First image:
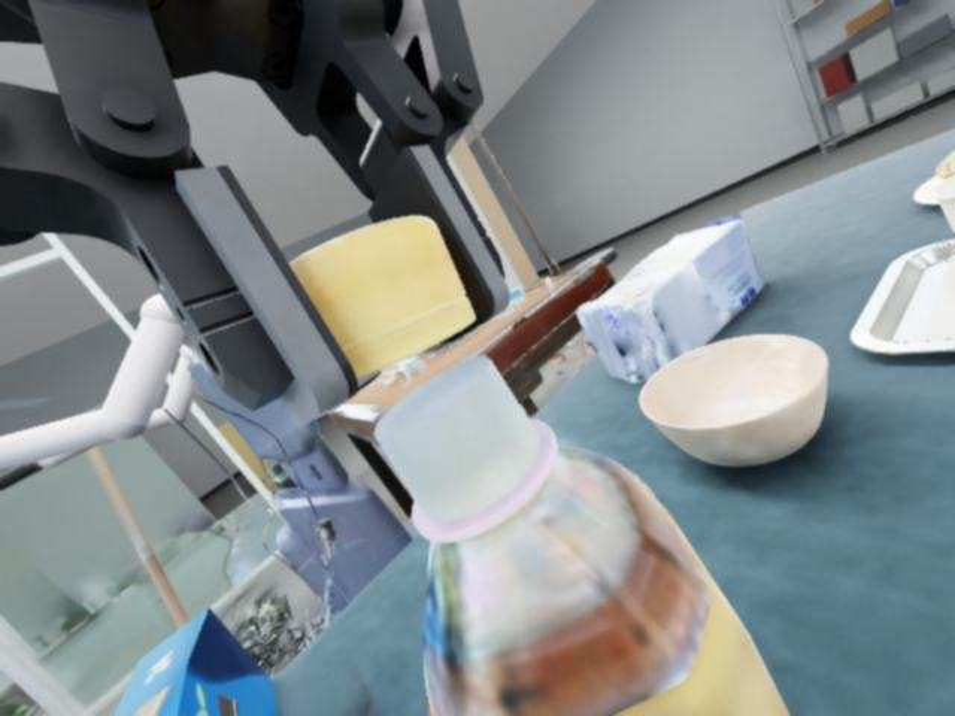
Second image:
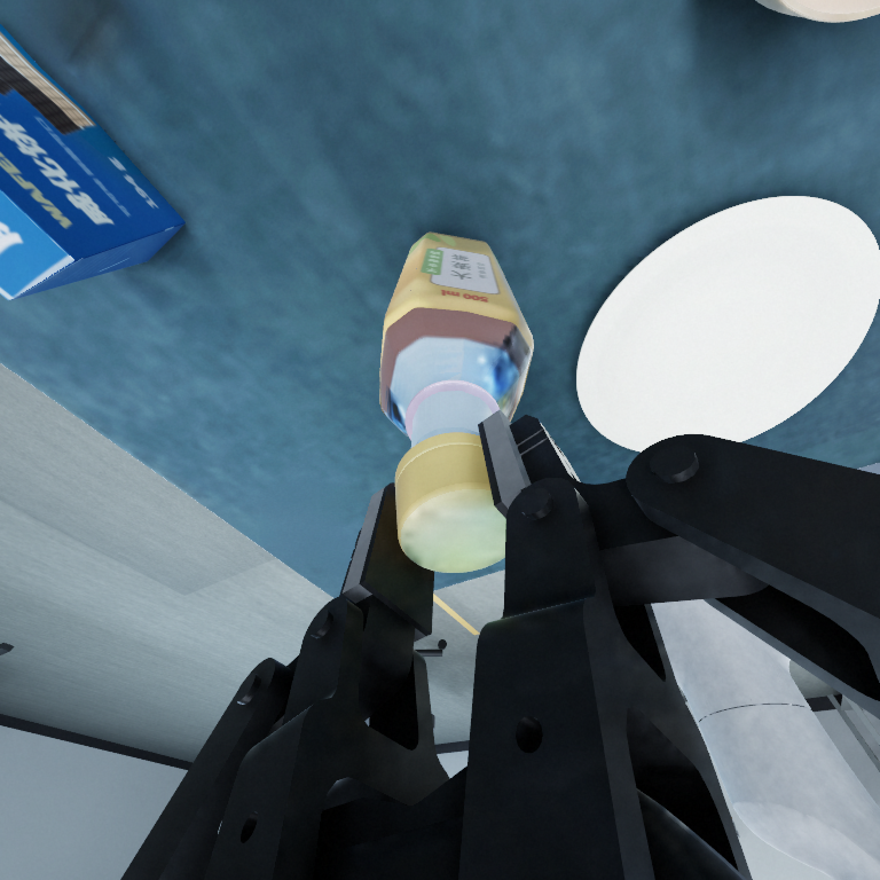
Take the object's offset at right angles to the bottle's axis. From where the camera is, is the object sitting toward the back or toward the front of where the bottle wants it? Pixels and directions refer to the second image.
front
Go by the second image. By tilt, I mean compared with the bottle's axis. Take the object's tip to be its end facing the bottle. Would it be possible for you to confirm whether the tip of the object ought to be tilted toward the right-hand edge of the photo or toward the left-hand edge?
It ought to be tilted toward the right-hand edge.
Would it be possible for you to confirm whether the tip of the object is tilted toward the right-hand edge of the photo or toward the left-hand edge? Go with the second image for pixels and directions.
It is tilted toward the left-hand edge.
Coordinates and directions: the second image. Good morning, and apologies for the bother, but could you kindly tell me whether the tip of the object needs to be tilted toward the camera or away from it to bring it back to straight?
Toward
